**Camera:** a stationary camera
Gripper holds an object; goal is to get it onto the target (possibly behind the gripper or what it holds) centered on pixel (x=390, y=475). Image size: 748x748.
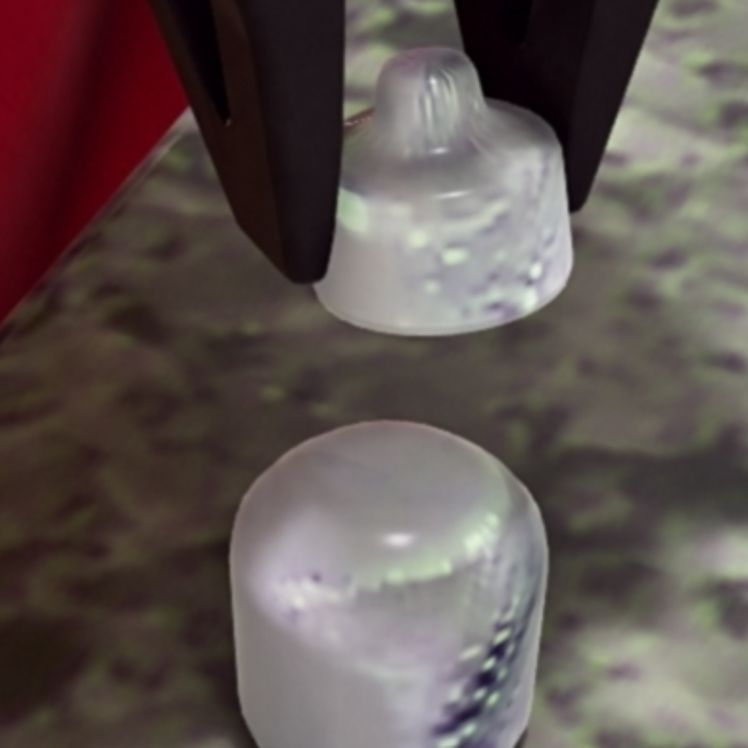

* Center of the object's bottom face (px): (442, 280)
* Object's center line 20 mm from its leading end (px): (426, 71)
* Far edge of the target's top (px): (392, 414)
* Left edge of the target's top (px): (296, 472)
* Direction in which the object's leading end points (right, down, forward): [0.12, 0.87, 0.48]
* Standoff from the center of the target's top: 23.2 mm
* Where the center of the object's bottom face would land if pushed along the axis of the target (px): (435, 477)
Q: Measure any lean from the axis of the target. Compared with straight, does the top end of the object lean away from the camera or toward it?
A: away
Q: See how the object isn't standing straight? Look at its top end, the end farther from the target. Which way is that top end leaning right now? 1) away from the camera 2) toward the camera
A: 1
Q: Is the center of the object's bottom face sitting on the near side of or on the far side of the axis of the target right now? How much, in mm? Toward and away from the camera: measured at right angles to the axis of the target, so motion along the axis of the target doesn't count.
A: Near side, 0.1 mm
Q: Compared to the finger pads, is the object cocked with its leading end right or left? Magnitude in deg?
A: 0°
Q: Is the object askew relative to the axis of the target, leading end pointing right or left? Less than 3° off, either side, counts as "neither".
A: Right
